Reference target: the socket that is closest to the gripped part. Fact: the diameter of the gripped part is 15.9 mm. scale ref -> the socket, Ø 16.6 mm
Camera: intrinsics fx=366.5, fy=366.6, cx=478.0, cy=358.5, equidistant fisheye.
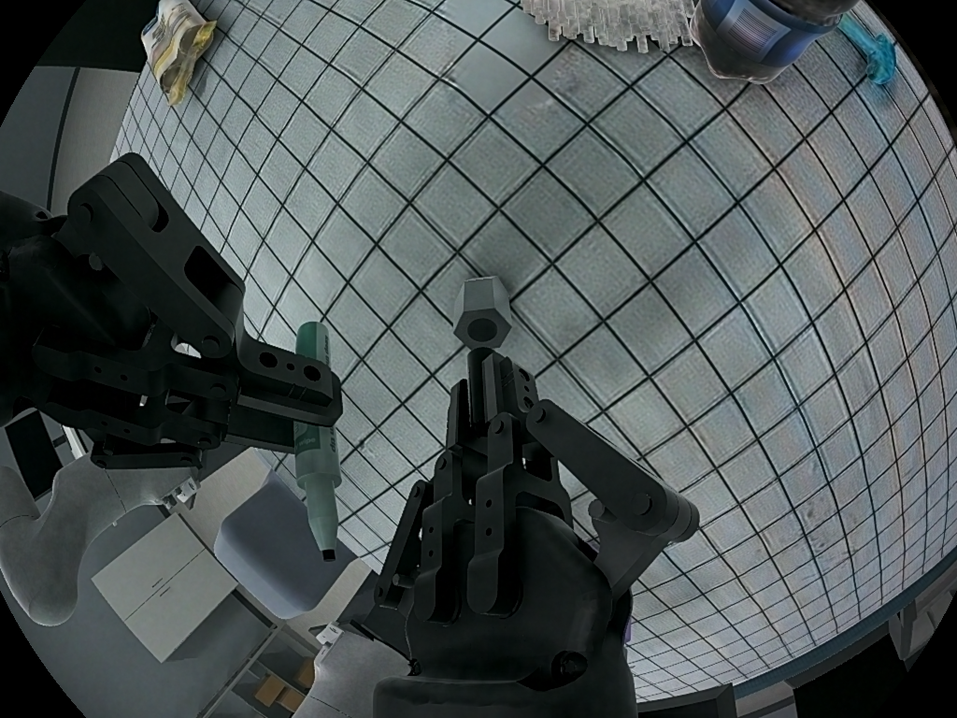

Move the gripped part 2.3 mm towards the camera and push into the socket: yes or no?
No. That move goes the wrong way. Move the gripped part 2.3 mm away from the camera. Then guide it straight in.
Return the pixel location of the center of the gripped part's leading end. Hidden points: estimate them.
(482, 358)
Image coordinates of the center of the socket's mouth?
(482, 330)
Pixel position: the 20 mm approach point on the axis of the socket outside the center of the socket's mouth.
(483, 355)
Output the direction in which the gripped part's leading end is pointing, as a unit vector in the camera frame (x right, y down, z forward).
[-0.04, -0.69, 0.72]
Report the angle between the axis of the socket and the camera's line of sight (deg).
38.8°
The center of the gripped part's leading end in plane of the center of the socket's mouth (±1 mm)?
No
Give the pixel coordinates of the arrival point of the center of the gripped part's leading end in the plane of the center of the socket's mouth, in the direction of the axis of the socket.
(481, 327)
